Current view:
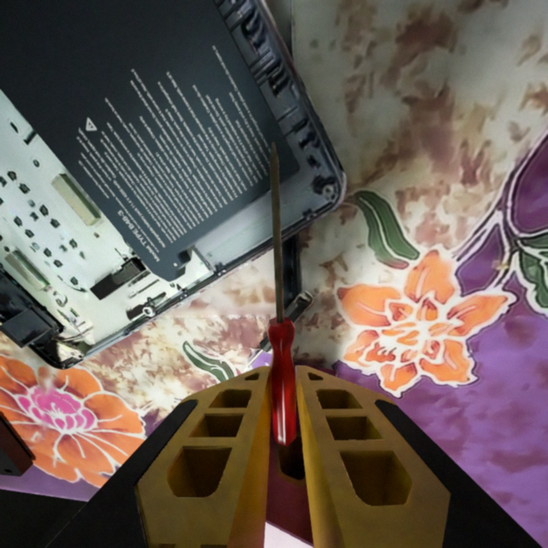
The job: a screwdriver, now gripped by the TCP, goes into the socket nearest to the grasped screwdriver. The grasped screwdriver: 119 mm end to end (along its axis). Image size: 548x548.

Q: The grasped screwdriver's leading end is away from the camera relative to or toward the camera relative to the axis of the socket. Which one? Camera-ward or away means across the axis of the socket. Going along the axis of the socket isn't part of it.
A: away

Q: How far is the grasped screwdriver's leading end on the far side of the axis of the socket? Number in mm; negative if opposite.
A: 3.1

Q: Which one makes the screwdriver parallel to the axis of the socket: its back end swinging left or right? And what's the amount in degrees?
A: 1° left

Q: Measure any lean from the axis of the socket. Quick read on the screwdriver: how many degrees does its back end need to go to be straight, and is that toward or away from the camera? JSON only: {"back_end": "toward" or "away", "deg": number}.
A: {"back_end": "toward", "deg": 6}

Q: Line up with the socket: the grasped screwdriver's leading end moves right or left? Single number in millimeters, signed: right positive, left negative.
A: 4.4

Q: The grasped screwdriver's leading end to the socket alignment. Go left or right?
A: right

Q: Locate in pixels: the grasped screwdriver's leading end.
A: [284, 437]

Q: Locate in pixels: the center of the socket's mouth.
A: [295, 455]

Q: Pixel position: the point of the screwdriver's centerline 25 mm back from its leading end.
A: [283, 392]

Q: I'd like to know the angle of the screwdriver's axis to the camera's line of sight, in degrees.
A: 36

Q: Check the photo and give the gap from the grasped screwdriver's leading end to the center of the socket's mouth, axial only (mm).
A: 7.0

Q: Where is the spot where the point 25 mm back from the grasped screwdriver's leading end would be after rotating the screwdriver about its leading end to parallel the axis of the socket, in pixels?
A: [281, 397]

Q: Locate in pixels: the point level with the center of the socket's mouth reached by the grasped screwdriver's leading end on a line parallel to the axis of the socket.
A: [285, 447]
